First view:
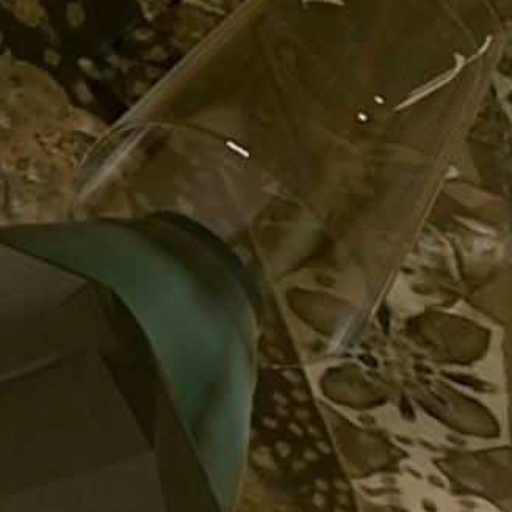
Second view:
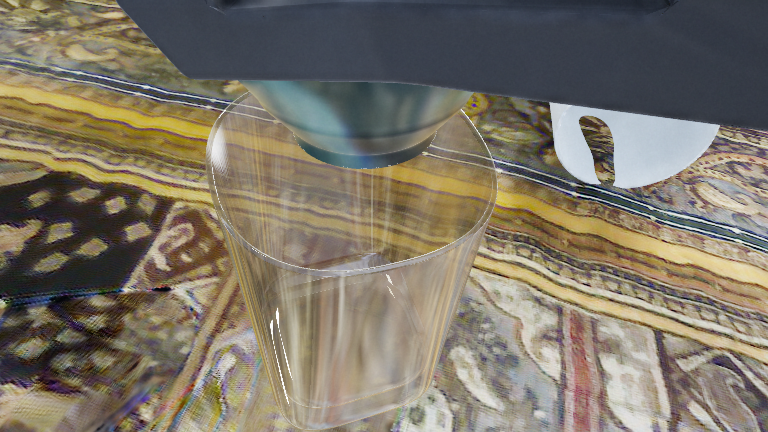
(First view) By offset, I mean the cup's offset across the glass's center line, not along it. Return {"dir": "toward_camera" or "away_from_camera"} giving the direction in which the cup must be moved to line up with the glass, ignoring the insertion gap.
{"dir": "away_from_camera"}
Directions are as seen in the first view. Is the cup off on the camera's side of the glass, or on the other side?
the camera's side
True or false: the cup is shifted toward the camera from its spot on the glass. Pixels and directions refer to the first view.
True
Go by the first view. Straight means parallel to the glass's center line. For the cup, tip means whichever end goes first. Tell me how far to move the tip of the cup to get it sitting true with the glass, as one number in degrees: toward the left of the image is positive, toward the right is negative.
8°
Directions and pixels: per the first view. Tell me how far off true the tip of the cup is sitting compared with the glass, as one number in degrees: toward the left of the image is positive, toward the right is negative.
-8°
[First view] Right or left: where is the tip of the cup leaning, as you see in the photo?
right
